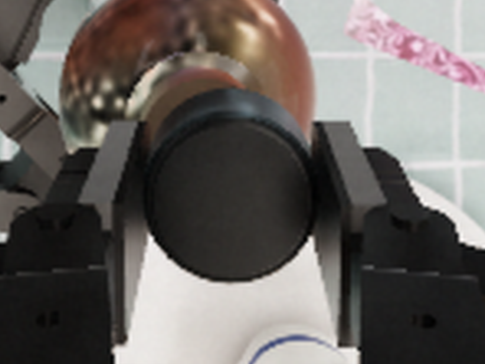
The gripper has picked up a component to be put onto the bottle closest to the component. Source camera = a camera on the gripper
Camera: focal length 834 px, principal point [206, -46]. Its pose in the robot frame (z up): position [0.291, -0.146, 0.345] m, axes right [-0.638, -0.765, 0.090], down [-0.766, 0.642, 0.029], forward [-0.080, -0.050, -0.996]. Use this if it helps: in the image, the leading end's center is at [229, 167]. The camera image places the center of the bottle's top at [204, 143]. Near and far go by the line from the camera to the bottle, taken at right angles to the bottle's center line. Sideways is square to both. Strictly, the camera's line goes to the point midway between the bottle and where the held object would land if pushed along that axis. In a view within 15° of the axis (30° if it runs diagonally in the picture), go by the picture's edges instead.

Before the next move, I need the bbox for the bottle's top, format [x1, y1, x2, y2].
[139, 78, 269, 208]

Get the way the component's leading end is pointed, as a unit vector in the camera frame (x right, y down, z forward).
[0.01, -0.10, 1.00]

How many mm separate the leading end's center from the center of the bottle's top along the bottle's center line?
4 mm

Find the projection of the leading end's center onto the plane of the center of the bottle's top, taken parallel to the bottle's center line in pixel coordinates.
[226, 161]

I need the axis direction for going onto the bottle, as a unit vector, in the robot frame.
[0.00, 0.00, -1.00]

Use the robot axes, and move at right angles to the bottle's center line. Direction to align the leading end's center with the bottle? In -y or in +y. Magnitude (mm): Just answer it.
+y, 1 mm

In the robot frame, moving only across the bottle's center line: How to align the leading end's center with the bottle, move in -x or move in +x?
+x

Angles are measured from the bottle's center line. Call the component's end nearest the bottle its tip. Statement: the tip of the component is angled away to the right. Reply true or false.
true

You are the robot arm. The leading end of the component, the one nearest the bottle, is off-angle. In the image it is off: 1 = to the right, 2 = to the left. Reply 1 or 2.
1

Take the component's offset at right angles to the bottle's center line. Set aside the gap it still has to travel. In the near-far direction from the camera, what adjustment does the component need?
Move it nearer the camera.

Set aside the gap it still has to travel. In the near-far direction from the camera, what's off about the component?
It's too far from the camera.

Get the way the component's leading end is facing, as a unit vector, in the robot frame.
[-0.01, -0.12, -0.99]
